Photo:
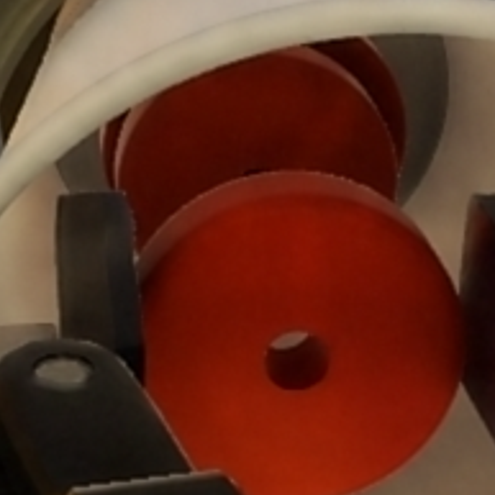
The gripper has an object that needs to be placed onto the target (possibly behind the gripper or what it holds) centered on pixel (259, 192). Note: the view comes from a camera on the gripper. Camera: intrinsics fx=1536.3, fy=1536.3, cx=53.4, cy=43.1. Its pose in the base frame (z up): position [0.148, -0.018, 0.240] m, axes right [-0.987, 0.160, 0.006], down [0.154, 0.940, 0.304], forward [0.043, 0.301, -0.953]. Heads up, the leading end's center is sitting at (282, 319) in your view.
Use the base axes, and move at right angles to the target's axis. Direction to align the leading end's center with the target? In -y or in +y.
-y

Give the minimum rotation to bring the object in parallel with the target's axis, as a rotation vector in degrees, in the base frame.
[-1, 1, 0]

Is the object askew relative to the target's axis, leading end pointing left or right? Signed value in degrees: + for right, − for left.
-1.0

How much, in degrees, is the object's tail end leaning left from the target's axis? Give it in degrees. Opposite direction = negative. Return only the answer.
-1.0

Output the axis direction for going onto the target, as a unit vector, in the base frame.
[0.00, 0.00, -1.00]

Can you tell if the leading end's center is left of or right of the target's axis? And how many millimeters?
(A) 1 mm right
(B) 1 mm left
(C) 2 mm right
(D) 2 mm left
D

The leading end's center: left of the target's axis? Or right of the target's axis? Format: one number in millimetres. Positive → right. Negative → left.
-2

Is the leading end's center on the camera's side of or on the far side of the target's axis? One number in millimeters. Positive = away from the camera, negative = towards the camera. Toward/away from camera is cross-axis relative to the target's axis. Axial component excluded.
2

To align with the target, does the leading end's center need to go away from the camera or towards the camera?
Towards

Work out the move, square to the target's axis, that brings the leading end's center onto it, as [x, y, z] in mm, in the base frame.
[-1.7, -2.4, 0.0]

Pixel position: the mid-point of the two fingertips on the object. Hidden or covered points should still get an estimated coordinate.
(288, 270)

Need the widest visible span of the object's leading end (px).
329 px

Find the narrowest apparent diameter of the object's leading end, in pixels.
294 px

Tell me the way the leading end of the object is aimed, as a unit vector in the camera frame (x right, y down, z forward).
[-0.02, -0.28, 0.96]

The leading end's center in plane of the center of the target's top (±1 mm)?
No

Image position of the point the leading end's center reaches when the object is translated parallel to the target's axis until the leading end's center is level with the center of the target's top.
(248, 211)

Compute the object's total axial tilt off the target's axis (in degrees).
1.4 degrees
